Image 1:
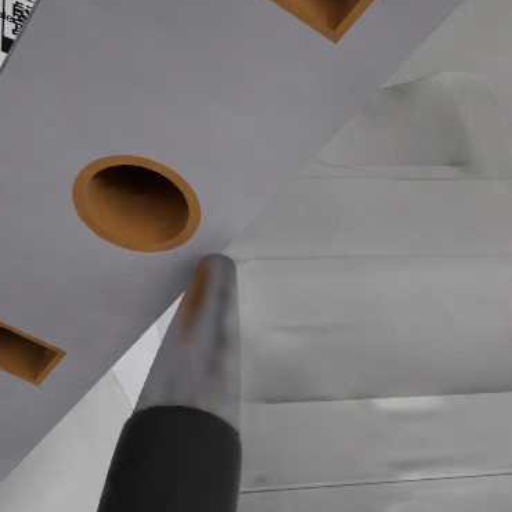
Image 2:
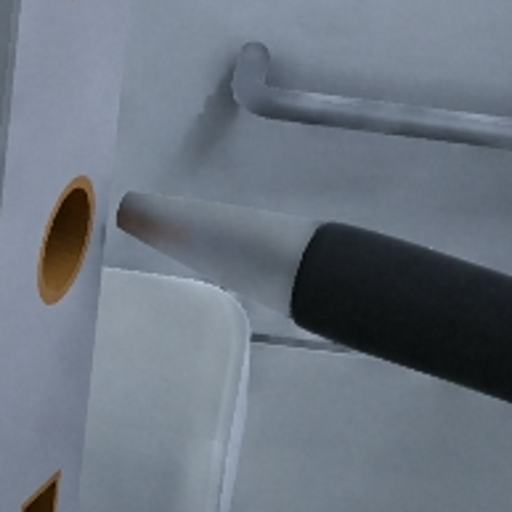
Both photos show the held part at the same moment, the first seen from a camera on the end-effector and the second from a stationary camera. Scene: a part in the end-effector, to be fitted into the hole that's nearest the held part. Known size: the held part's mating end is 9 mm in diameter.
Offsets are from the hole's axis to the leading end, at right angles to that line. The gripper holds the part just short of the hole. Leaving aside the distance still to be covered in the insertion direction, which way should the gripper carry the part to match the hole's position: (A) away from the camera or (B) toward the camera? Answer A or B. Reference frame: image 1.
B

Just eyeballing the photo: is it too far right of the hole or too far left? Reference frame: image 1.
It's too far right.

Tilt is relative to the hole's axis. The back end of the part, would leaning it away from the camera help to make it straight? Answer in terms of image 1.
No
